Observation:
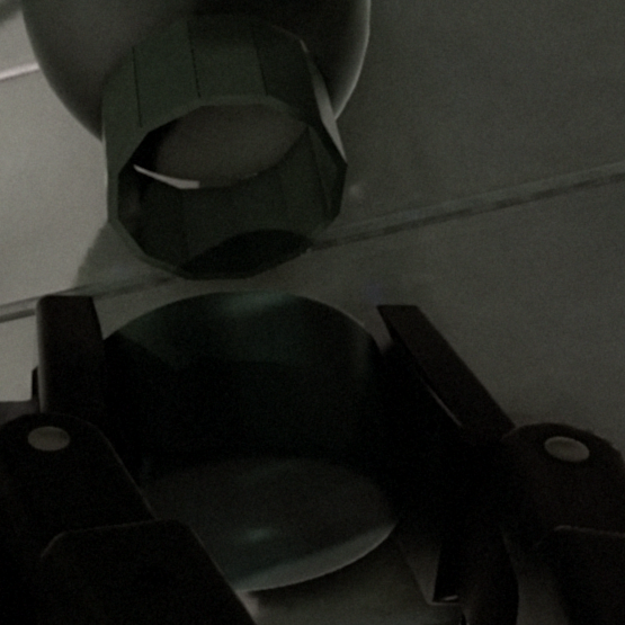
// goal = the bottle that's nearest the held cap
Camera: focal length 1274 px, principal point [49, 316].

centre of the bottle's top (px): [225, 193]
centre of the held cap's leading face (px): [229, 369]
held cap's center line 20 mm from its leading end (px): [247, 504]
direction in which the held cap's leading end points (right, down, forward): [-0.02, -0.78, 0.62]
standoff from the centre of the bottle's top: 23 mm
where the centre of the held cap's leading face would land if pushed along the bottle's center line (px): [210, 249]
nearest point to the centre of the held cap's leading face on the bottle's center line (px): [247, 313]

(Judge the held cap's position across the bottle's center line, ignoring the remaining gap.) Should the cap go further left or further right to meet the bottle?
right

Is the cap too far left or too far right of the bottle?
left

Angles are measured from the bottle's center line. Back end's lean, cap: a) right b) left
b

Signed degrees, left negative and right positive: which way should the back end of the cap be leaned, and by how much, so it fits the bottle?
+2°

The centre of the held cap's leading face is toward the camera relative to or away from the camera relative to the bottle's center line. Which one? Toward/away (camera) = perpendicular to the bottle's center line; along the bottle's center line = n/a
away

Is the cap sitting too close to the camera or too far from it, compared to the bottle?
Too far

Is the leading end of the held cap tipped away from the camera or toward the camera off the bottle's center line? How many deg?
toward, 7°

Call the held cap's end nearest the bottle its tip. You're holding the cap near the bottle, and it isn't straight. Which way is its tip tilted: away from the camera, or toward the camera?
toward
